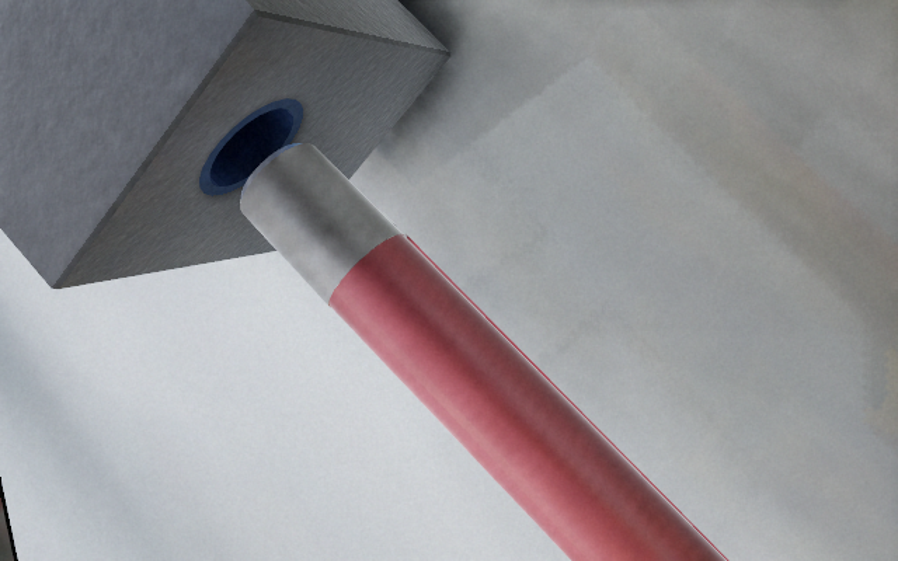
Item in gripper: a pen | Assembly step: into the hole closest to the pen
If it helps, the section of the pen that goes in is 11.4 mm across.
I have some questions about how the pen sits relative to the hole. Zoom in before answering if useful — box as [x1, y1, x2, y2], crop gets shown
[70, 70, 490, 490]
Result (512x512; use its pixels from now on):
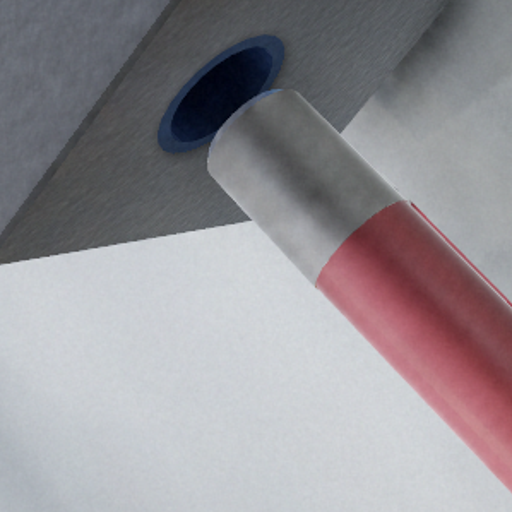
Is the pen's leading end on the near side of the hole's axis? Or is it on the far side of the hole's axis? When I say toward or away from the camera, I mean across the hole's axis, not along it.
Near side
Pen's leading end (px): (247, 126)
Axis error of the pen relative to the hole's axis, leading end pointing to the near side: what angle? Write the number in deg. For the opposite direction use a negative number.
0
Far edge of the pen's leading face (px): (261, 141)
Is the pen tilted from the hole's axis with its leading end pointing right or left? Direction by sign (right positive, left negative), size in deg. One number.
-1
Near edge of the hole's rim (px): (203, 75)
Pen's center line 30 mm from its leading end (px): (468, 354)
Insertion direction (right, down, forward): [-0.68, -0.71, 0.19]
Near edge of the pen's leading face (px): (231, 109)
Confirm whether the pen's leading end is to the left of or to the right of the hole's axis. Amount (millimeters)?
Left, 0.3 mm
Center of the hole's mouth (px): (222, 95)
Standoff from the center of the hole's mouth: 5.2 mm
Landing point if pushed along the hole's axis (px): (211, 88)
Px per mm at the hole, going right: 10.4
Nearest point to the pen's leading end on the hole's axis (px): (257, 132)
